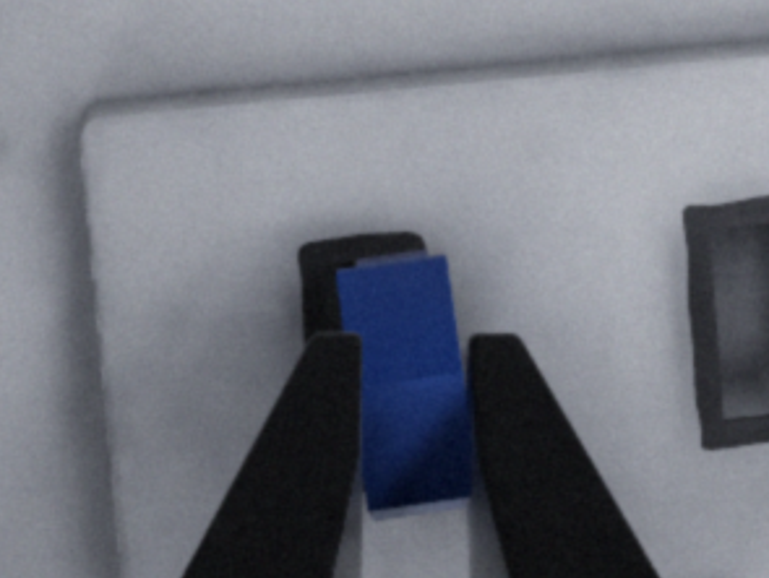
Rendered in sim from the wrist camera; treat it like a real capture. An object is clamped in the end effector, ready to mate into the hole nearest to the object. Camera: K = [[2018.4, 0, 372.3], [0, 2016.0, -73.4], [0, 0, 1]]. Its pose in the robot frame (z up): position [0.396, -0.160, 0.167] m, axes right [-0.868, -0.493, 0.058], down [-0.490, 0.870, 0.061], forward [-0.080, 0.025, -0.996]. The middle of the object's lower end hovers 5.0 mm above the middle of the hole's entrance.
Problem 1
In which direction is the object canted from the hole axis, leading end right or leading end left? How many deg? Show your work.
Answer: Leading end at (407, 354)
20 mm back along its center line: (412, 417)
If it were straight, that would be at (425, 421)
The difference has a component of 11.9 px left
At about 12.48 px/mm, that's 11.9 / 12.48 = 1.0 mm
Its back end leans asin(1.0 / 20) = 3° that way, so its leading end points right
So: Right, 3°
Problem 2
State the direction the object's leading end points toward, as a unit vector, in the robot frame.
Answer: [-0.06, -0.01, -1.00]
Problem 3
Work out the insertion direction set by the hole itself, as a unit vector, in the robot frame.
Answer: [0.00, 0.00, -1.00]
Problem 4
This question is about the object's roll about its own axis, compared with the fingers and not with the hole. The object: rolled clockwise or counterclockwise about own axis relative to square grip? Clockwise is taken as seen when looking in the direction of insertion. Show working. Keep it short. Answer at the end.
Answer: Across its leading end, its midline runs from (371, 359) to (442, 348)
Square in the fingers, that would run from (371, 354) to (442, 354)
So it's rolled about 9° counterclockwise
So: Counterclockwise
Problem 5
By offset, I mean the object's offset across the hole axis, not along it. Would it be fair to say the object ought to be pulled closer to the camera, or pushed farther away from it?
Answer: pushed
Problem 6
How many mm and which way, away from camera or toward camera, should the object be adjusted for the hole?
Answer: 1.4 mm away from the camera.
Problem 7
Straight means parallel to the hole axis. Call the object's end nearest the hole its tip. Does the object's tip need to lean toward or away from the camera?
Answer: It needs to lean toward the camera.
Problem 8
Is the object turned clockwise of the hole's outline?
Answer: No.
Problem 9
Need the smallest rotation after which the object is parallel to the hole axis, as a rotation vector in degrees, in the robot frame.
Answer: [1, -3, 0]
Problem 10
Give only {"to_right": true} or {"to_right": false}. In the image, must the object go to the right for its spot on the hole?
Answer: {"to_right": false}
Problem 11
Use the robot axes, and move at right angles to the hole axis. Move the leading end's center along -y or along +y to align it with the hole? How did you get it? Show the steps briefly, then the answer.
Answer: Move right ≈ -3.4 mm, along [-0.73, -0.68, 0.00]
Move farther from the camera ≈ 1.4 mm, along [-0.68, 0.73, 0.00]
y: -3.4 × -0.68 + 1.4 × 0.73 = 3.3 mm
So: +y
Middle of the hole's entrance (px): (371, 362)
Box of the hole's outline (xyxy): [321, 255, 420, 469]
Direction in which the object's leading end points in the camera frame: [0.00, -0.04, 1.00]
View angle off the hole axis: 16°
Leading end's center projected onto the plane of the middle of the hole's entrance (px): (403, 339)
